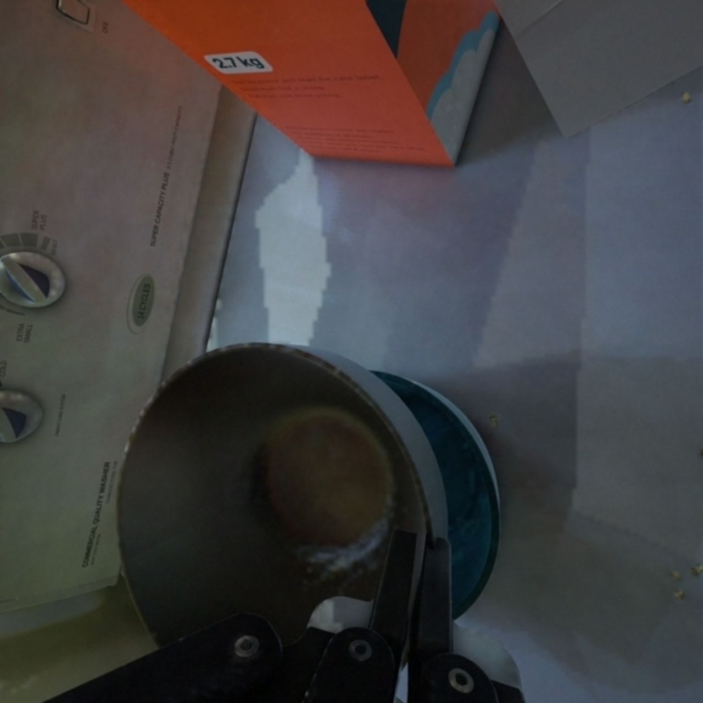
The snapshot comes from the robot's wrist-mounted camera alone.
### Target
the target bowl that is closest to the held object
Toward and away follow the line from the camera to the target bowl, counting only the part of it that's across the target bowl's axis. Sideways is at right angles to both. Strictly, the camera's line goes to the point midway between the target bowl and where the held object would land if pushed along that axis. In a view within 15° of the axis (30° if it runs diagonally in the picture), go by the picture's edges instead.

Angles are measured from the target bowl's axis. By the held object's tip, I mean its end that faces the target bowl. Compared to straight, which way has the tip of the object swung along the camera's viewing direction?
Away from the camera
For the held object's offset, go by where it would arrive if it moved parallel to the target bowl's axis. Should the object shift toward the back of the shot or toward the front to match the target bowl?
Toward the front
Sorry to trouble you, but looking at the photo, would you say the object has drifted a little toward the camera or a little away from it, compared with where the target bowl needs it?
away
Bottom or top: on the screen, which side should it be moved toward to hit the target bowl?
bottom
